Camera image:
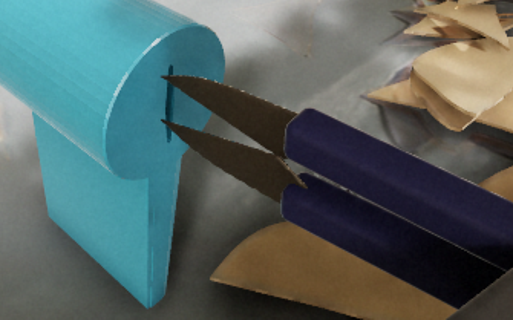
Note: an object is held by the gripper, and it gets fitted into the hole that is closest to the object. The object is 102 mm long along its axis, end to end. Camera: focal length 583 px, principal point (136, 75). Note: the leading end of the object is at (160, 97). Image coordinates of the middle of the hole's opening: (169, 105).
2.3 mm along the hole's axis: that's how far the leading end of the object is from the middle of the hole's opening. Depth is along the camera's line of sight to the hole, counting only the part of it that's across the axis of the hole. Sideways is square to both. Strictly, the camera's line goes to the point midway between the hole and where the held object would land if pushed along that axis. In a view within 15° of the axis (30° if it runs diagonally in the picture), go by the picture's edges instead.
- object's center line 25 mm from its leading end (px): (257, 146)
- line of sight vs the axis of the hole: 58.2°
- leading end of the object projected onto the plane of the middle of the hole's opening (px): (152, 93)
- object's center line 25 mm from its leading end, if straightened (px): (254, 156)
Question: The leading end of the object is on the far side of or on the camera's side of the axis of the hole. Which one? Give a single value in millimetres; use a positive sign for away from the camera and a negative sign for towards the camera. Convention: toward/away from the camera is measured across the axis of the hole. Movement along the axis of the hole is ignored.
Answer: -9
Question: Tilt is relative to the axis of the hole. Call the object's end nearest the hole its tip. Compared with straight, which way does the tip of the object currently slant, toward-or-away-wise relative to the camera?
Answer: Away from the camera
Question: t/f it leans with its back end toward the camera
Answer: true
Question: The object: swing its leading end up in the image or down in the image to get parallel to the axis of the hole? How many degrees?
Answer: 4.3° up
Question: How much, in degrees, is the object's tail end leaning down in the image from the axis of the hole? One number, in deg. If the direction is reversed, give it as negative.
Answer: -4.3
